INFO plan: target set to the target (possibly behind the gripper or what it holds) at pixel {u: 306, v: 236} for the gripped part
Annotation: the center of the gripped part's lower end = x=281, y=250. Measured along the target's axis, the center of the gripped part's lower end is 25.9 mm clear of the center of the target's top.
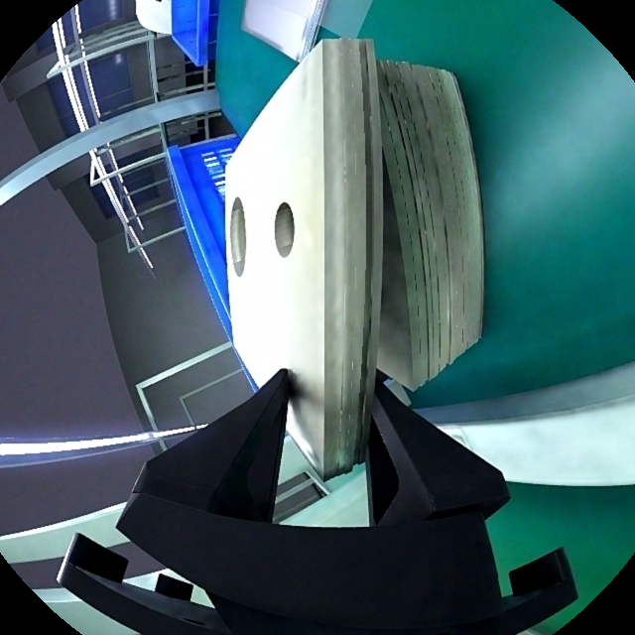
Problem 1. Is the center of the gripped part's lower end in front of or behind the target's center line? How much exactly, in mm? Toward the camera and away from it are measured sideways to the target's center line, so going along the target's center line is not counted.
In front, 18 mm
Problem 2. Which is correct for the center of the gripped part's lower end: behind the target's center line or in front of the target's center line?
In front
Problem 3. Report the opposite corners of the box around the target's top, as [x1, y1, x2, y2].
[244, 57, 413, 392]
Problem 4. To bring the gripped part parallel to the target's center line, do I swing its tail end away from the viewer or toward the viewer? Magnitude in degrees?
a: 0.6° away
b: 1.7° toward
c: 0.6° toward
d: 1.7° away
d
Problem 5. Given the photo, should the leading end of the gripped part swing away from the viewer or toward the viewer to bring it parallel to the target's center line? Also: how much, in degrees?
Toward, 1.7°
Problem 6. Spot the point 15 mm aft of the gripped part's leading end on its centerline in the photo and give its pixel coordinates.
x=256, y=252
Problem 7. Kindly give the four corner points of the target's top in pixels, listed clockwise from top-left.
x=244, y=155, x=358, y=57, x=413, y=392, x=288, y=310
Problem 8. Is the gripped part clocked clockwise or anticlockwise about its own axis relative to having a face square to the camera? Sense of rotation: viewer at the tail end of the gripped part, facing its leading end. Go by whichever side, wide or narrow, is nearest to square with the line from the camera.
Clockwise
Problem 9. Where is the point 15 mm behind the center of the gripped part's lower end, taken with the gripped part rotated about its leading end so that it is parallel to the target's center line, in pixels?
x=257, y=259
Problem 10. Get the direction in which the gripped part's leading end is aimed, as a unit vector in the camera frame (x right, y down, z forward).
[0.89, -0.13, 0.44]
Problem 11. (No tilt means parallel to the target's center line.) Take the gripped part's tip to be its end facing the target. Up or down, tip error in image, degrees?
Down 15.9°
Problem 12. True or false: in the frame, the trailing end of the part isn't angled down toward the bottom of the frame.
True
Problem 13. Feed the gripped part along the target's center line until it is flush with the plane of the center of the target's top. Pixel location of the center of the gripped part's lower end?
x=319, y=238
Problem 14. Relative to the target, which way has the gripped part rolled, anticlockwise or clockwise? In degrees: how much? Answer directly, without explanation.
Anticlockwise, 2.4°
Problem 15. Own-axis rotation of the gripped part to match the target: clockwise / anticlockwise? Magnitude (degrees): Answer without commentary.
Clockwise, 2.4°
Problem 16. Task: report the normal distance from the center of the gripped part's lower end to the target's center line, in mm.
18 mm
